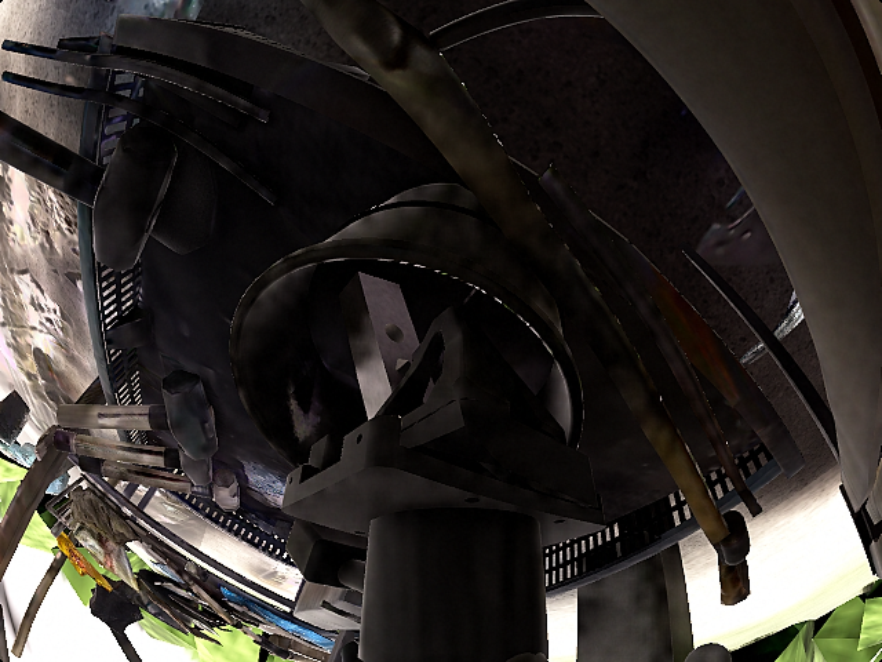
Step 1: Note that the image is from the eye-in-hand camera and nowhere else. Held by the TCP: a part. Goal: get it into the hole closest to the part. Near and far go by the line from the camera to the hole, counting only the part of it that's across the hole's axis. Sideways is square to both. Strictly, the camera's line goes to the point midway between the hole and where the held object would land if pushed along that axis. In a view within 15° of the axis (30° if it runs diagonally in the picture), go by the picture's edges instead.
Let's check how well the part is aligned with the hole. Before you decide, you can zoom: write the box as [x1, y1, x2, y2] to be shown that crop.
[360, 290, 500, 430]
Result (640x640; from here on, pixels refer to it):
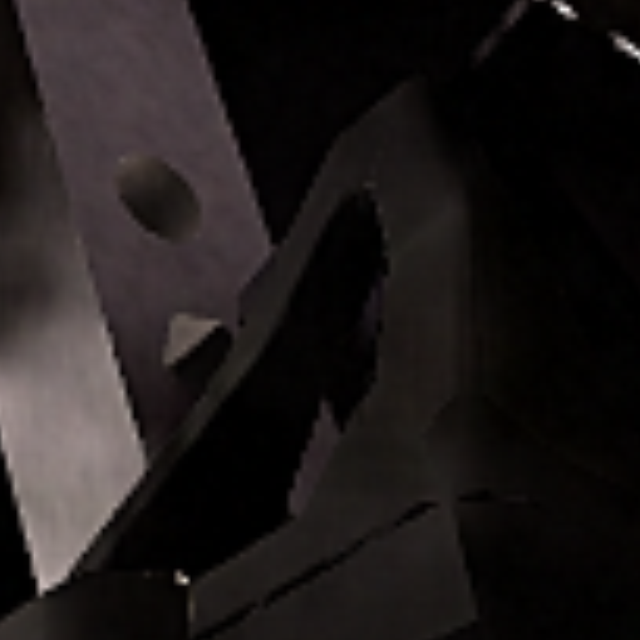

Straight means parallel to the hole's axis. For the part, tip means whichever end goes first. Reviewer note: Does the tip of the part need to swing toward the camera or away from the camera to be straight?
The tip needs to swing 12° away from the camera.

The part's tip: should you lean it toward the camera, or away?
away

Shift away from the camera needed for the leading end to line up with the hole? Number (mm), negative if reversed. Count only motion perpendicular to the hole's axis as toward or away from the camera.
-6.3

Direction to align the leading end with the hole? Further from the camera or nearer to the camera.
Nearer

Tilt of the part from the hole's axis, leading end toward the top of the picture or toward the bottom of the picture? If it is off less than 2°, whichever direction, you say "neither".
Down

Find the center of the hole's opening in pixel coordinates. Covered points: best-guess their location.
[213, 366]

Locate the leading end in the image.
[274, 333]

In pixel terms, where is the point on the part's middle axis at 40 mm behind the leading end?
[502, 64]

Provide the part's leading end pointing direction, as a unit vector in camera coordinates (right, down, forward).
[-0.61, 0.73, 0.31]

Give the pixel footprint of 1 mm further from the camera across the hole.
5.6

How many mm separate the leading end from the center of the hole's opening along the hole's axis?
4.7 mm

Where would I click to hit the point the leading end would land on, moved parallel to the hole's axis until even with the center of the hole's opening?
[249, 355]

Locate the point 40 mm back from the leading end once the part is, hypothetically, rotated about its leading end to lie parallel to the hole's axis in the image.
[523, 123]
